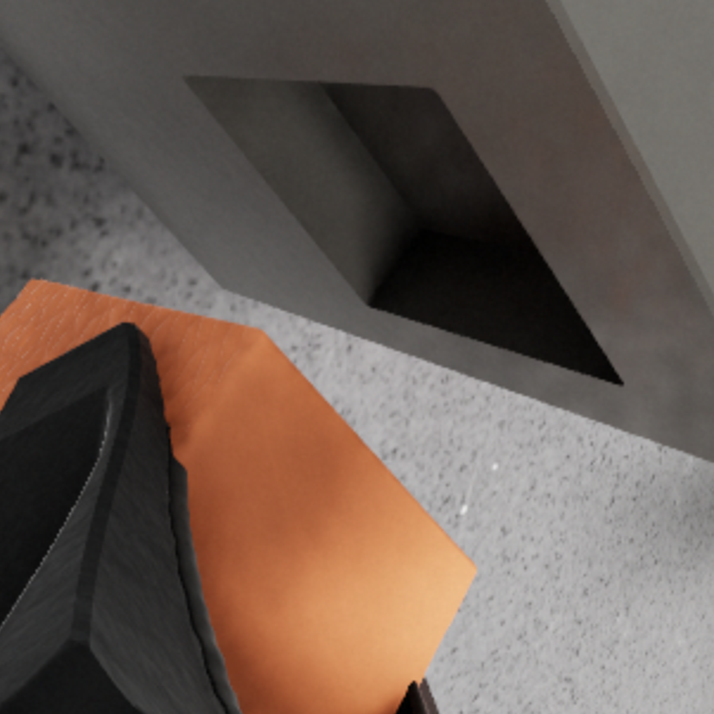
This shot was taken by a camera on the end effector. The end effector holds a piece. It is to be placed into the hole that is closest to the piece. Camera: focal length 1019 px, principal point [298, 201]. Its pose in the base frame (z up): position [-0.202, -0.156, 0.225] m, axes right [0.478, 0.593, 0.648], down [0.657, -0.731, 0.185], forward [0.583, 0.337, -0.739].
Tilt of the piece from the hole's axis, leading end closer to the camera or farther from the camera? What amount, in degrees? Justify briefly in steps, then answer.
If it were straight, the piece would be seen about 81° from end-on
It's seen about 77° from end-on
Its tail end leans 81 - 77 = 4° closer to the camera, so its leading end points farther from the camera
Answer: Farther, 4 degrees
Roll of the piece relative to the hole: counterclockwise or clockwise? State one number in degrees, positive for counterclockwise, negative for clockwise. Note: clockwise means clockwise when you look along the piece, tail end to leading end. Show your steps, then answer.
Across its leading end, its midline runs from [129, 296] to [346, 514]
Matched to the hole, that would run from [128, 295] to [347, 515]
So it's rolled about 1° clockwise
Answer: -1
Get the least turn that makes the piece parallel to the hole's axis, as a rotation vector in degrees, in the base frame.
[6, 0, 0]
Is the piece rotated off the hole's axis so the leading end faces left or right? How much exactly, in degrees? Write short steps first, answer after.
Leading end at [248, 416]
10 mm back along its center line: [214, 468]
If it were straight, that would be at [210, 466]
The difference has a component of 4.4 px right
At about 6.36 px/mm, that's 4.4 / 6.36 = 0.7 mm
Its tail end leans asin(0.7 / 10) = 4° that way, so its leading end points left
Answer: Left, 4 degrees
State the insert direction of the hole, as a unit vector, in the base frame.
[0.00, 1.00, 0.00]
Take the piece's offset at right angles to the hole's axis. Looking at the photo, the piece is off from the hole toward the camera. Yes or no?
No
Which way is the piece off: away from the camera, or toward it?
away
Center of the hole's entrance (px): [392, 223]
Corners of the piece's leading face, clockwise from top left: [31, 274], [263, 325], [482, 568], [239, 472]
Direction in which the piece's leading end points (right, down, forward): [0.52, -0.74, 0.42]
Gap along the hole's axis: 38.2 mm
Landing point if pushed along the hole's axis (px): [382, 240]
